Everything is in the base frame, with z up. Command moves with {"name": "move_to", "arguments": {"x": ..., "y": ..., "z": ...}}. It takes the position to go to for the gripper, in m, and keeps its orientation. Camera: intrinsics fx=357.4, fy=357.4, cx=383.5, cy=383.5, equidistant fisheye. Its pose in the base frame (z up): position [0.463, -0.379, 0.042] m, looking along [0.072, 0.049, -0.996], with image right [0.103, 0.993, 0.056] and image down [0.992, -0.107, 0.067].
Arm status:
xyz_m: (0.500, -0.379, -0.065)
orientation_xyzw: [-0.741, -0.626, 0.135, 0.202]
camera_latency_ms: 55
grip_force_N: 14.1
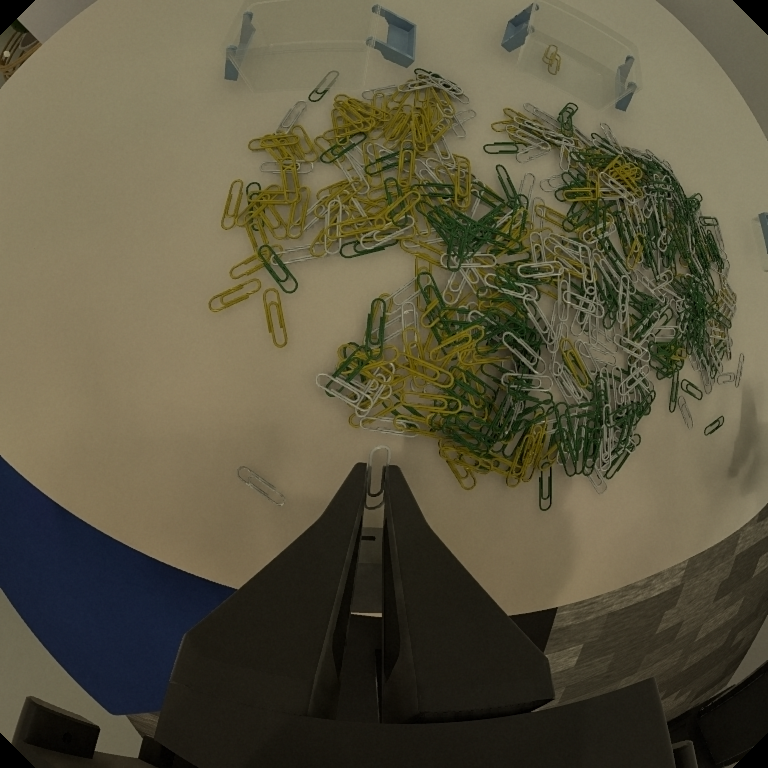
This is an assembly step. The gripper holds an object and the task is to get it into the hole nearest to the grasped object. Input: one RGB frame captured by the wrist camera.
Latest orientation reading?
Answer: [-0.741, -0.626, 0.135, 0.202]

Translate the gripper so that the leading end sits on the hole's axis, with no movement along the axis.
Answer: {"name": "move_to", "arguments": {"x": 0.497, "y": -0.381, "z": -0.073}}
